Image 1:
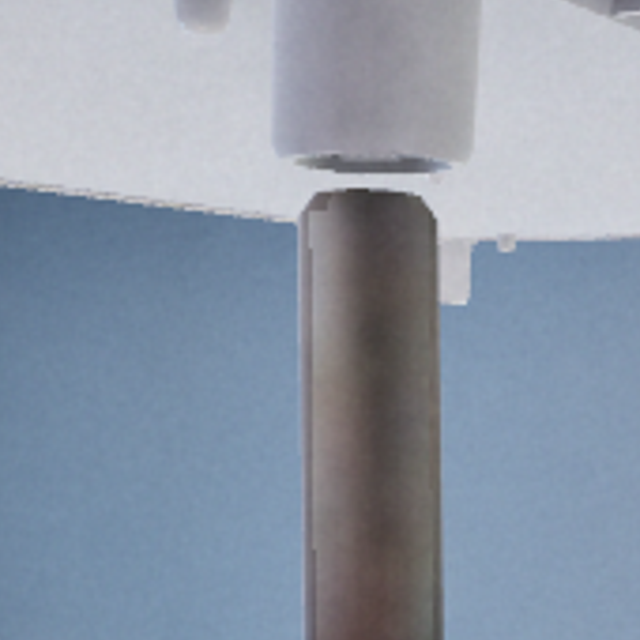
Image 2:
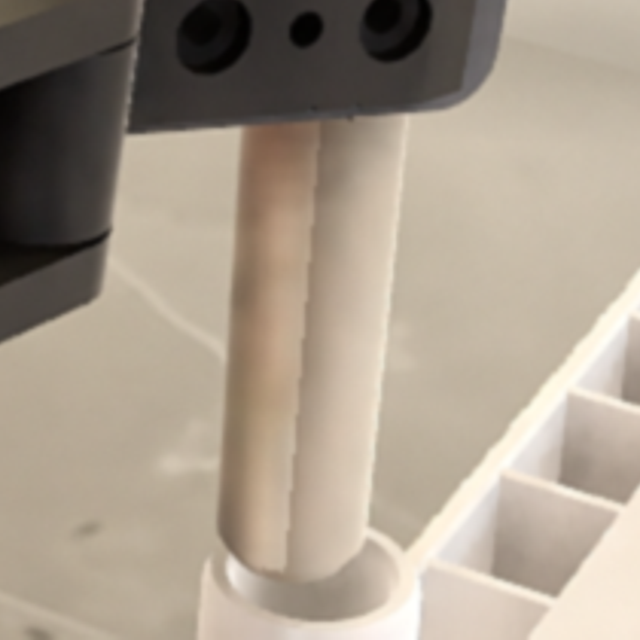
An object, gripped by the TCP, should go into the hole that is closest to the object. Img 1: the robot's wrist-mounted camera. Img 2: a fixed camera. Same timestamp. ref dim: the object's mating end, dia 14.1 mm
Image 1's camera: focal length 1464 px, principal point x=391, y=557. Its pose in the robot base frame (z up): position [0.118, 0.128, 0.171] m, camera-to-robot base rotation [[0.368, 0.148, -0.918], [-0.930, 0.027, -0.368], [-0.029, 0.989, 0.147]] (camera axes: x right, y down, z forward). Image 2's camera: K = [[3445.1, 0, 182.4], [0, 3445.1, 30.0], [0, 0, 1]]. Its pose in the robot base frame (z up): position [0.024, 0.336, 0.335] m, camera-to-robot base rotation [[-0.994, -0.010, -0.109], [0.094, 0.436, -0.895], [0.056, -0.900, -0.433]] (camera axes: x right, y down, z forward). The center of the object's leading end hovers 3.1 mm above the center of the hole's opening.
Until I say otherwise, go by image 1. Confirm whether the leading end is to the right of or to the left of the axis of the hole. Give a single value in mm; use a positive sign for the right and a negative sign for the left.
-0.4
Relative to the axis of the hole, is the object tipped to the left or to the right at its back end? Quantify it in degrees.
0°
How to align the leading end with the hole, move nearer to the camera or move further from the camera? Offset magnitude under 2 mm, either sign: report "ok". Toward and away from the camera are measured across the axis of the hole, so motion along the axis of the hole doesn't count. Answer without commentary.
further
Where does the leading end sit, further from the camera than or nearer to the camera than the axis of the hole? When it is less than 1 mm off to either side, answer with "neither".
nearer
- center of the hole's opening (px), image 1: x=372, y=164
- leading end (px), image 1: x=367, y=193
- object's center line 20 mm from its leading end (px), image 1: x=363, y=398
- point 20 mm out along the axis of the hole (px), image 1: x=367, y=366
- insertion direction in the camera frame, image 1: [0.03, -0.99, -0.15]
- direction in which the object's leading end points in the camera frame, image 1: [0.02, -0.99, -0.15]
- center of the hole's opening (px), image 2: x=313, y=570
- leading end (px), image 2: x=286, y=552
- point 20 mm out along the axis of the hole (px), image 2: x=329, y=384
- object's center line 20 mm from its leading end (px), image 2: x=302, y=362
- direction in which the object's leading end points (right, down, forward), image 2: [-0.06, 0.90, 0.42]
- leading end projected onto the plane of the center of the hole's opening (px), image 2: x=283, y=580
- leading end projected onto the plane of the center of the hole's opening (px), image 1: x=368, y=160
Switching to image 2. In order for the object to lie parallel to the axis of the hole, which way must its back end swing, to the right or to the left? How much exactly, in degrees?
0°
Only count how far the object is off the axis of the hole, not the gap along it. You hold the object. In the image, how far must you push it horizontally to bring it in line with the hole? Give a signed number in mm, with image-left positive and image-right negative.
-2.6 mm
